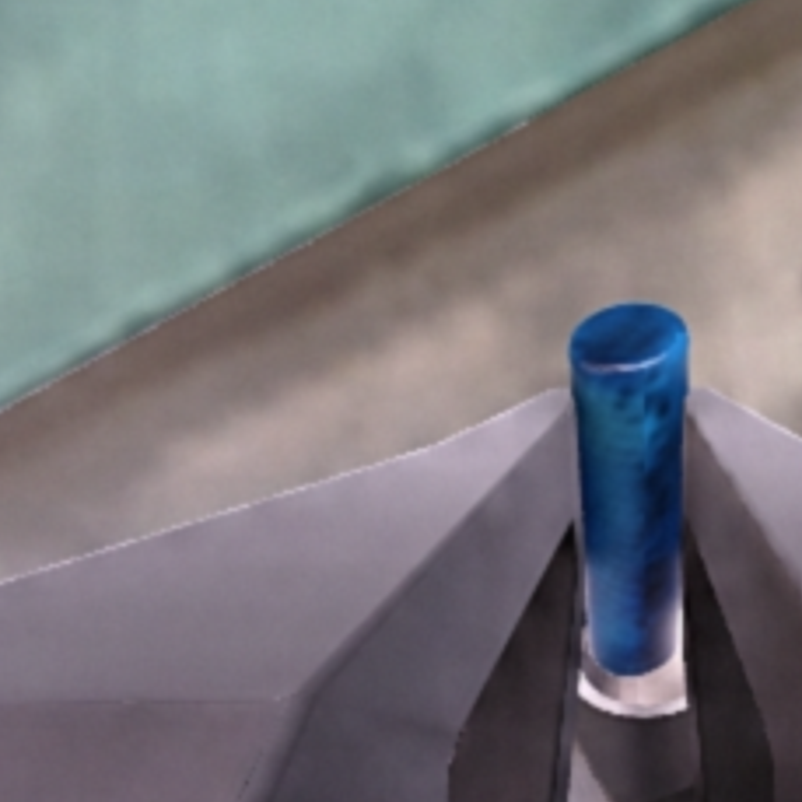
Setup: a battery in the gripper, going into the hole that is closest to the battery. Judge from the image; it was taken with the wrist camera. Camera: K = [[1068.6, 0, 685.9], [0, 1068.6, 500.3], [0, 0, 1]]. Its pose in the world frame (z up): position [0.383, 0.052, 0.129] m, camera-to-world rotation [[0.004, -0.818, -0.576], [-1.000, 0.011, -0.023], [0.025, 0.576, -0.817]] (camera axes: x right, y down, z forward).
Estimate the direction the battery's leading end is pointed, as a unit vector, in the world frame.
[-0.99, 0.00, -0.17]

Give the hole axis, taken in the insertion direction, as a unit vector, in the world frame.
[-1.00, 0.00, 0.00]

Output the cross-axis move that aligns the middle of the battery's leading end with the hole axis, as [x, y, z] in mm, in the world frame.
[0.0, -1.7, -0.5]

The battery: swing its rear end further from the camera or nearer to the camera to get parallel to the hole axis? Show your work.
Leading end at (635, 645)
30 mm back along its center line: (628, 446)
If it were straight, that would be at (628, 415)
The difference has a component of 27.3 px nearer to the camera
At about 5.51 px/mm, that's 27.3 / 5.51 = 5.0 mm
Its rear end leans asin(5.0 / 30) = 10° that way, so its leading end points further from the camera
=> Further

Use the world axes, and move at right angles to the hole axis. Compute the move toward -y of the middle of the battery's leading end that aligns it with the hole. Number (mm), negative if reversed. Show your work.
Move to the right ≈ 1.7 mm, along [0.00, -1.00, -0.03]
Move further from the camera ≈ 0.5 mm, along [0.00, 0.03, -1.00]
y: 1.7 × -1.0 + 0.5 × 0.03 = -1.7 mm
=> 1.7

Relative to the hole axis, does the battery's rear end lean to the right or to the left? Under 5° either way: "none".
none
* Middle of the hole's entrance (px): (651, 654)
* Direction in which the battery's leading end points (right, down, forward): [-0.01, 0.71, 0.70]
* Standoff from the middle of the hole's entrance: 2.0 mm
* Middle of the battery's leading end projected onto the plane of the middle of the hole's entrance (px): (635, 658)
